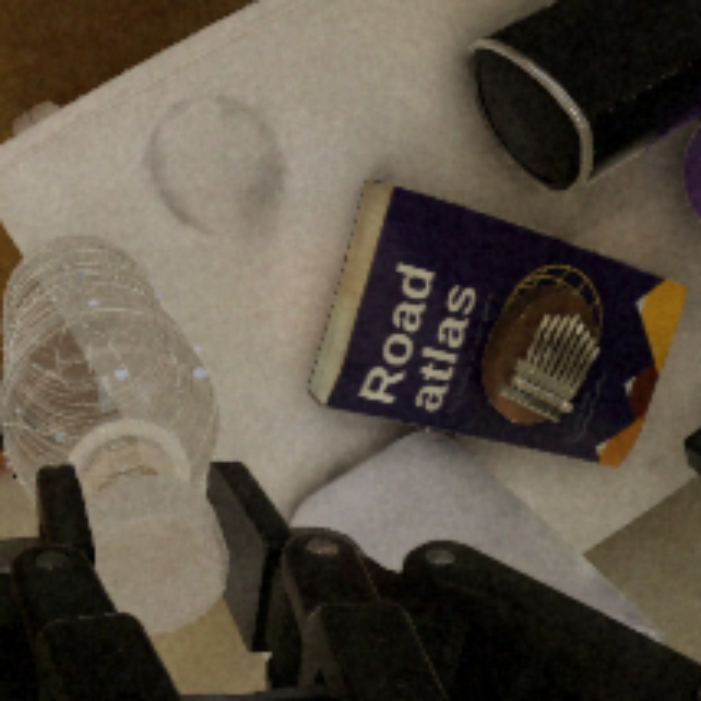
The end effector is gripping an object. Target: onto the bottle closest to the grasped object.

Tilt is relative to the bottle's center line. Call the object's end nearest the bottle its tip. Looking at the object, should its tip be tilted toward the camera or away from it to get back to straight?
away
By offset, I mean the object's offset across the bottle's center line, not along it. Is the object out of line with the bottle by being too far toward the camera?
Yes
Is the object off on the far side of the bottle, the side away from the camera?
No
